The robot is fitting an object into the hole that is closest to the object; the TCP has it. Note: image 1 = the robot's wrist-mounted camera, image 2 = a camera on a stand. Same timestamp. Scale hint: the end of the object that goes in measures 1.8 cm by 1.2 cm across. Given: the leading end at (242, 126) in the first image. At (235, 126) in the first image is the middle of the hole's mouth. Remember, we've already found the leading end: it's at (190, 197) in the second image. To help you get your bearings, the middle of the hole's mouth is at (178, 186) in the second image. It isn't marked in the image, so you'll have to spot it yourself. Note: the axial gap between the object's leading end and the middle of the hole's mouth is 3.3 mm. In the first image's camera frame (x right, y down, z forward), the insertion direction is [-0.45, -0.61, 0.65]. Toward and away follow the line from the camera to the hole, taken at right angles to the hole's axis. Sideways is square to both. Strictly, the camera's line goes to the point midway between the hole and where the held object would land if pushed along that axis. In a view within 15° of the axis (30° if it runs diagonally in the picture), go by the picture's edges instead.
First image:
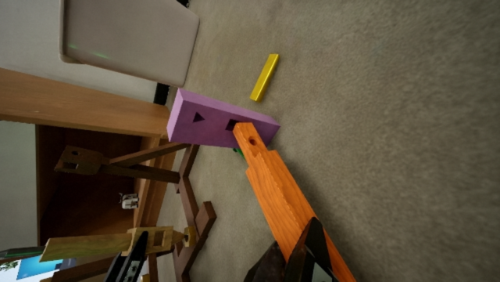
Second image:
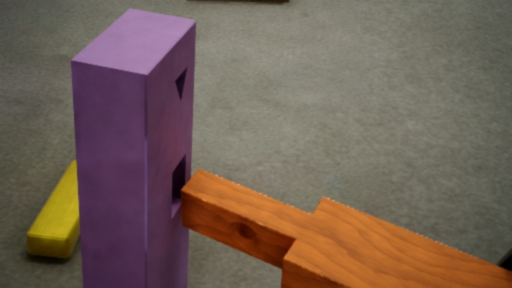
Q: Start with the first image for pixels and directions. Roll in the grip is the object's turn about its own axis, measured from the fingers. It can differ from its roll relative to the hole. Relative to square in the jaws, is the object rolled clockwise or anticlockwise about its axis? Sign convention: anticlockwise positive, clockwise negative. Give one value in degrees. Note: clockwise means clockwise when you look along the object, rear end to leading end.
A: 8
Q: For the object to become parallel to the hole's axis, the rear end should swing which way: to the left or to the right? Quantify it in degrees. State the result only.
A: right, 7°
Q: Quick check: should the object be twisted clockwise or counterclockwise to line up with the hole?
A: clockwise
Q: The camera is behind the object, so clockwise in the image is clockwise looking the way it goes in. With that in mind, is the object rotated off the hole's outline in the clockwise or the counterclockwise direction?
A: It's rotated off in the counterclockwise direction.
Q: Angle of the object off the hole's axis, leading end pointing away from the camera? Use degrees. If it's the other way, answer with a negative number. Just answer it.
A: -9
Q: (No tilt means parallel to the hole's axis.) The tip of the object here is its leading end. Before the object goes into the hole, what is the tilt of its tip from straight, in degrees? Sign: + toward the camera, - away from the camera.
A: +9°
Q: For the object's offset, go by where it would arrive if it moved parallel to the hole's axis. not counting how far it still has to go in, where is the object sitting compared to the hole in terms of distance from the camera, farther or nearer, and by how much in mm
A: farther, 3.0 mm
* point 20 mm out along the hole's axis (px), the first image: (243, 138)
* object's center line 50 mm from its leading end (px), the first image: (264, 168)
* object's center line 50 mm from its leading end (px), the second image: (323, 253)
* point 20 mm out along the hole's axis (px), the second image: (235, 198)
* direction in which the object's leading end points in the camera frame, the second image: [-0.88, -0.34, 0.32]
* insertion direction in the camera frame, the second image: [-0.96, -0.20, 0.19]
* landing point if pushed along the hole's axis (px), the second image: (181, 195)
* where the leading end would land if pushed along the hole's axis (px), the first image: (240, 124)
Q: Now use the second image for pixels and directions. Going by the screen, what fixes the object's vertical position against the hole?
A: Bring it higher
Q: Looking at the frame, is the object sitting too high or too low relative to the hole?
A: Too low
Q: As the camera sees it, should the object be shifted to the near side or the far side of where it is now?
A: the near side
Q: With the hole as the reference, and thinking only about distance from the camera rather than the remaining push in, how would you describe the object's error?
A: Further from the camera than the target
